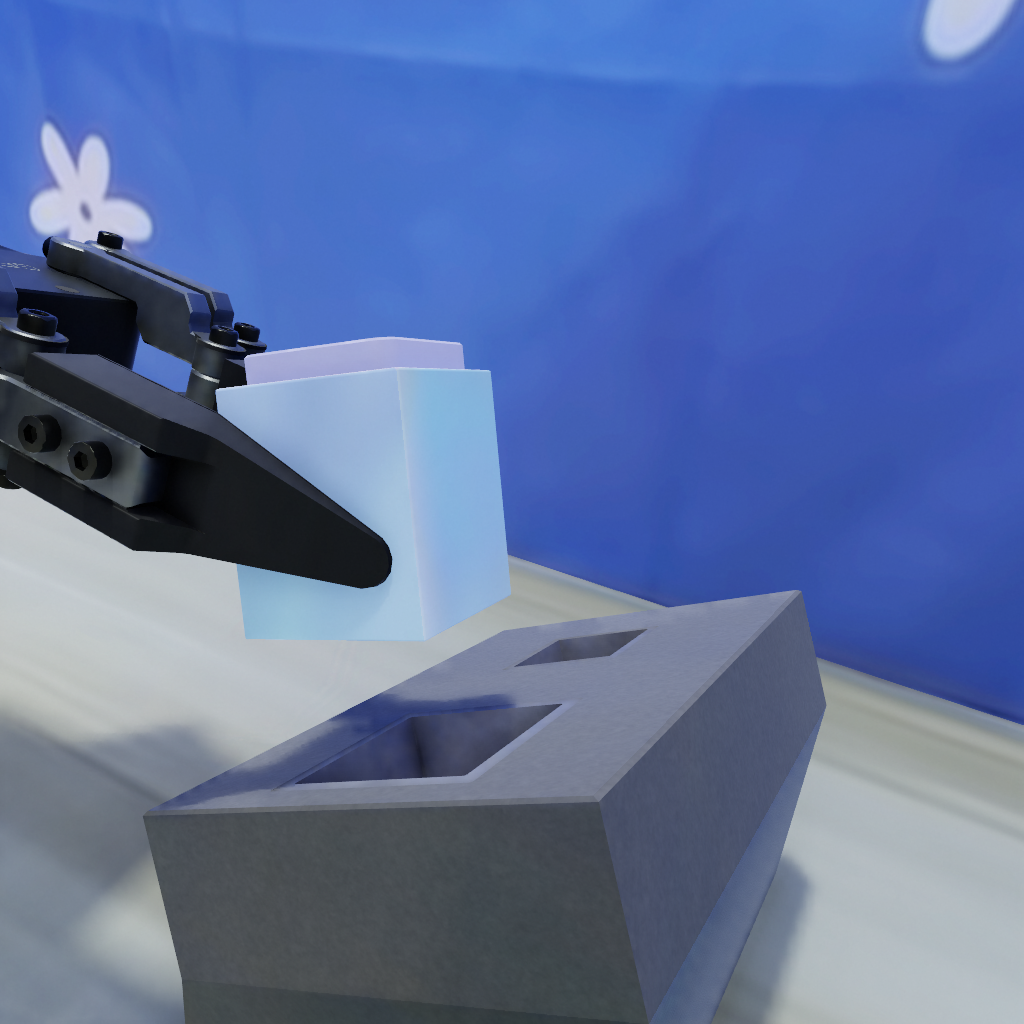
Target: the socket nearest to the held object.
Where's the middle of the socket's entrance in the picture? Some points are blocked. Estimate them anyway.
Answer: (434, 742)
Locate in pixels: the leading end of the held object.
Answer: (385, 616)
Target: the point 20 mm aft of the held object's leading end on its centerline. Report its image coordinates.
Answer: (372, 493)
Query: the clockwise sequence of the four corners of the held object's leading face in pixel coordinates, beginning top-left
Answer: (244, 639), (355, 596), (512, 595), (425, 642)
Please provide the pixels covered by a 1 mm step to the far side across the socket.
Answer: 1.5
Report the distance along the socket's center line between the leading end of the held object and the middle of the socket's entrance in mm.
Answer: 22.6 mm
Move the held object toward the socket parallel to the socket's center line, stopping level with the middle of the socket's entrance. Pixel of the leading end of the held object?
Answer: (416, 750)
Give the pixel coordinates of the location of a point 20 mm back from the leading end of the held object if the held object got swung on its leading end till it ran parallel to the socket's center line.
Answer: (357, 496)
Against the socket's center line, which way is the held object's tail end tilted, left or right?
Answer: Right
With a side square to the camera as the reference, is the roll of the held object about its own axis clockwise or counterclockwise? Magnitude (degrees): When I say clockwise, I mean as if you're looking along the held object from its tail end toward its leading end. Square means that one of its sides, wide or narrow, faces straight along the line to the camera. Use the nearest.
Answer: Clockwise, 32 deg
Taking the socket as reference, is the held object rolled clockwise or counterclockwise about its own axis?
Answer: Counterclockwise
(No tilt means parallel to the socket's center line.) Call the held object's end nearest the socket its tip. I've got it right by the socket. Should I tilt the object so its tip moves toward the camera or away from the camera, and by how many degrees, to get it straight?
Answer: Tip toward the camera, 5°
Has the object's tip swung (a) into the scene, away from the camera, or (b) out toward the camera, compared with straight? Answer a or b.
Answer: a
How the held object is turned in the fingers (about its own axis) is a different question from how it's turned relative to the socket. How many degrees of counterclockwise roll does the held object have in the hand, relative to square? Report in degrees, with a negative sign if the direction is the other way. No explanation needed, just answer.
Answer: -1
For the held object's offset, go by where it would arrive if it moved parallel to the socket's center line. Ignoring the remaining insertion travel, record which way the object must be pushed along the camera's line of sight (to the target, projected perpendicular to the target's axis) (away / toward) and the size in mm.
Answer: Away, 2.3 mm
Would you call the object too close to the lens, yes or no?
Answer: Yes
